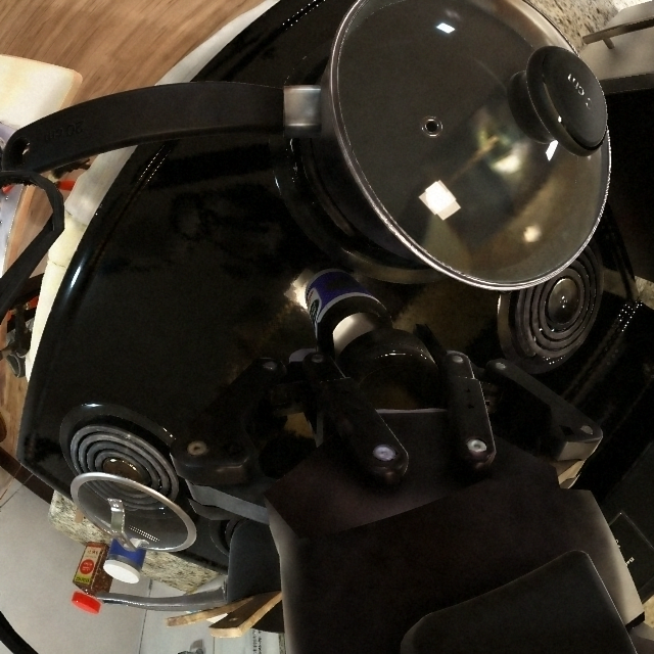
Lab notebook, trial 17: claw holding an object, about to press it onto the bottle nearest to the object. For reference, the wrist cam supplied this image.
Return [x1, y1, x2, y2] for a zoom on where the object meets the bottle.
[280, 270, 470, 460]
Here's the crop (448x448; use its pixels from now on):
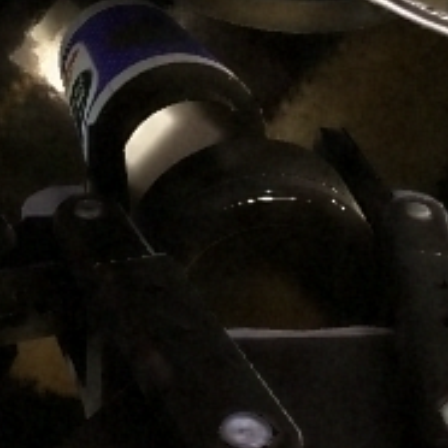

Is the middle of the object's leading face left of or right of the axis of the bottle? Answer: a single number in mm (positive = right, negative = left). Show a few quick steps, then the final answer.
Leading end at [242, 240], bottle at [191, 170]
Gap along the axis ≈ 34.0 mm
Pushed straight on, it lands at [198, 170]
Its miss has a component of 6.9 px right
Scale that way ≈ 4.26 px/mm
Offset = 6.9 / 4.26 = 1.6 mm
Answer: 1.6

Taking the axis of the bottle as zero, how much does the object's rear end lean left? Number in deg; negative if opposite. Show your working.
Leading end at [242, 240]
10 mm back along its center line: [252, 271]
If it were straight, that would be at [258, 266]
The difference has a component of 5.4 px left
At about 5.34 px/mm, that's 5.4 / 5.34 = 1.0 mm
Its rear end leans asin(1.0 / 10) = 6° that way, so its leading end points right
Answer: 6

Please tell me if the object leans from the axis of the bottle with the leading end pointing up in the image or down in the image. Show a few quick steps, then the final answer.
Leading end at [242, 240]
10 mm back along its center line: [252, 271]
If it were straight, that would be at [258, 266]
The difference has a component of 5.2 px down in the image
At about 4.86 px/mm, that's 5.2 / 4.86 = 1.1 mm
Its rear end leans asin(1.1 / 10) = 6° that way, so its leading end points up in the image
Answer: up

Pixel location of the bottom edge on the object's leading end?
[231, 327]

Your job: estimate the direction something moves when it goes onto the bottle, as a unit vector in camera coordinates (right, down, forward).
[-0.14, -0.35, 0.93]

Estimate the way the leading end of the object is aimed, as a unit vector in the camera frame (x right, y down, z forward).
[-0.04, -0.45, 0.89]
